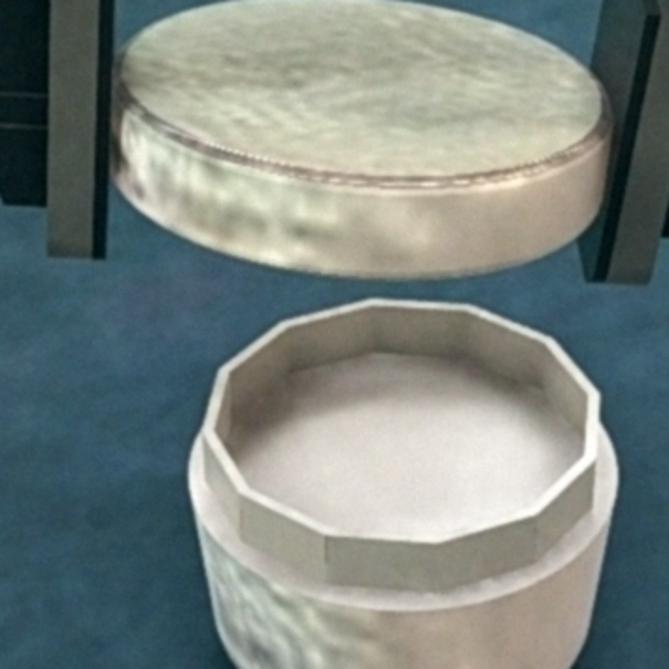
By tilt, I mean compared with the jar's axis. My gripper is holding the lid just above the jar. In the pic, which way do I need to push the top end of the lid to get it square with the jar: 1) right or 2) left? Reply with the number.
2
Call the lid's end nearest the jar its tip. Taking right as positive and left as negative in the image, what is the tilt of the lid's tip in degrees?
-5°
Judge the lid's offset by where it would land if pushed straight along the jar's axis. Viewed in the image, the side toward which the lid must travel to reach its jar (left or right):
Right
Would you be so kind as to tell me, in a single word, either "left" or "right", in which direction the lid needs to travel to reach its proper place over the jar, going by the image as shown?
right
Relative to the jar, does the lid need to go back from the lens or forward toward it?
Back from the lens, 6.2 mm.
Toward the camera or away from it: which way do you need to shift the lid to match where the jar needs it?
Away
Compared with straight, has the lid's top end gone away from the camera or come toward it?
Away
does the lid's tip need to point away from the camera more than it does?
yes
